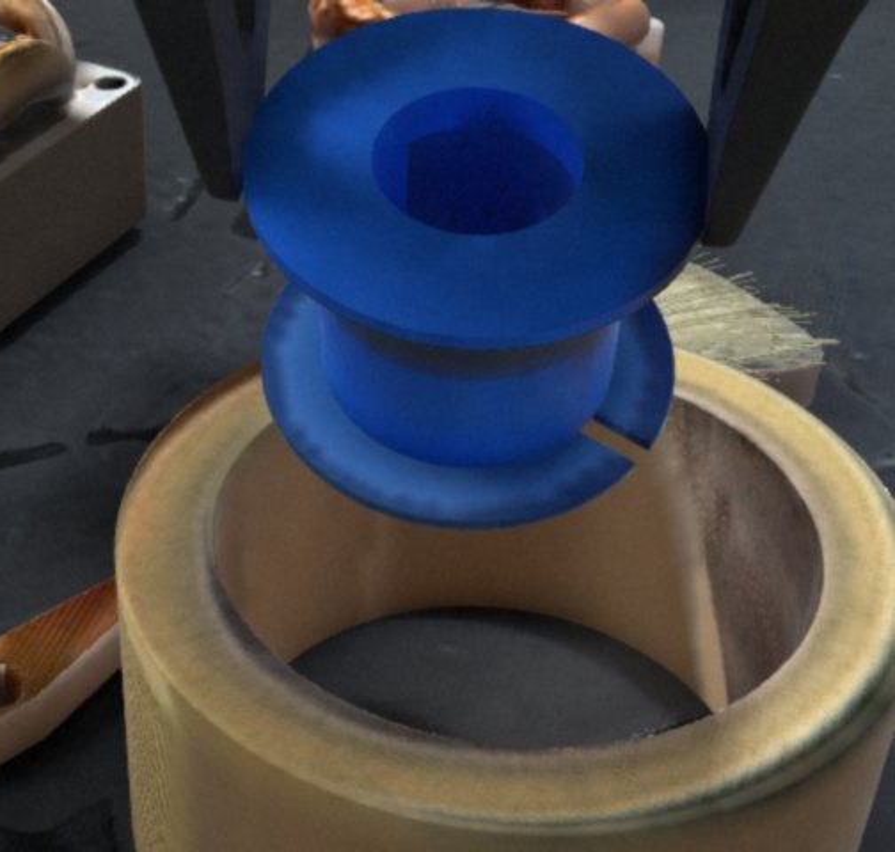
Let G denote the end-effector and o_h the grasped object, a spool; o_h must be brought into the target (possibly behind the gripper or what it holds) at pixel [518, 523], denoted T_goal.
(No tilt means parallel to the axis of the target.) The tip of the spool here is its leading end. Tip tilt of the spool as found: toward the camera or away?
As found, the tip is tilted 17° away from the camera.
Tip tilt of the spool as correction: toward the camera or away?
As correction, the tip should be tilted 17° toward the camera.
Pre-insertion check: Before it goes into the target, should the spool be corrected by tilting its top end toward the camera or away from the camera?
Its top end should be tilted 17° away from the camera.
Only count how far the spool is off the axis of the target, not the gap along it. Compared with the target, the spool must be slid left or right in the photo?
Right
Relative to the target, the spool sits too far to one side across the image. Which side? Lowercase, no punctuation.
left
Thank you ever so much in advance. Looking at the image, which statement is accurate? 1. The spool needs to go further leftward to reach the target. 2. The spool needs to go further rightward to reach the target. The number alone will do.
2
